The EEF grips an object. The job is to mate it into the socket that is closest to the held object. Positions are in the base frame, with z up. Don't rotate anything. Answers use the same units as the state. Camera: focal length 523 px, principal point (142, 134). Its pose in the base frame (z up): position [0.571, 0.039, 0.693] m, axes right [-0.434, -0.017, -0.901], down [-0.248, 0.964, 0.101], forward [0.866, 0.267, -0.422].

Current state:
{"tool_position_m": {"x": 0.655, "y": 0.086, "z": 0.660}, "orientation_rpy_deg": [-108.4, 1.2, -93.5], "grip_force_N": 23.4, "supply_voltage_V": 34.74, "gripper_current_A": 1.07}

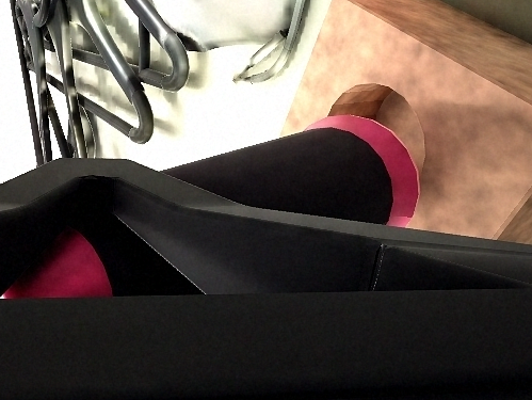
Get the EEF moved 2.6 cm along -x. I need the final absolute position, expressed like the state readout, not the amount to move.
{"x": 0.629, "y": 0.086, "z": 0.660}
